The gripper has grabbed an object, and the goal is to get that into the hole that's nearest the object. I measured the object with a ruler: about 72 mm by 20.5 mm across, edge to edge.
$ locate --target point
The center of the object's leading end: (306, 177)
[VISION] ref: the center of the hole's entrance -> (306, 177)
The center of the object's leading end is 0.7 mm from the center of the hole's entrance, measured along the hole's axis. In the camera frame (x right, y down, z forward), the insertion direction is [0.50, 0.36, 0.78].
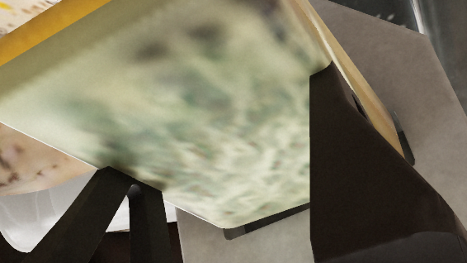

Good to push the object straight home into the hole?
No. Turn the object 4 deg counterclockwise, as seen from its rear end. Then push it straight in.
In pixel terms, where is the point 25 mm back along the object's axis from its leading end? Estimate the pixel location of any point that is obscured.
(275, 153)
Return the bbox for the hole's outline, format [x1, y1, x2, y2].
[214, 106, 417, 242]
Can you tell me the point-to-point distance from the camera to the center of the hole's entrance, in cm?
21.0 cm
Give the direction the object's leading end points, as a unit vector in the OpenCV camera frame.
[0.52, 0.37, 0.77]
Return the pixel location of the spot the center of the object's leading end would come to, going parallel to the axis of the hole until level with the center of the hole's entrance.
(307, 178)
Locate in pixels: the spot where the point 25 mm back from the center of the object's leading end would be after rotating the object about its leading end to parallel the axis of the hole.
(276, 153)
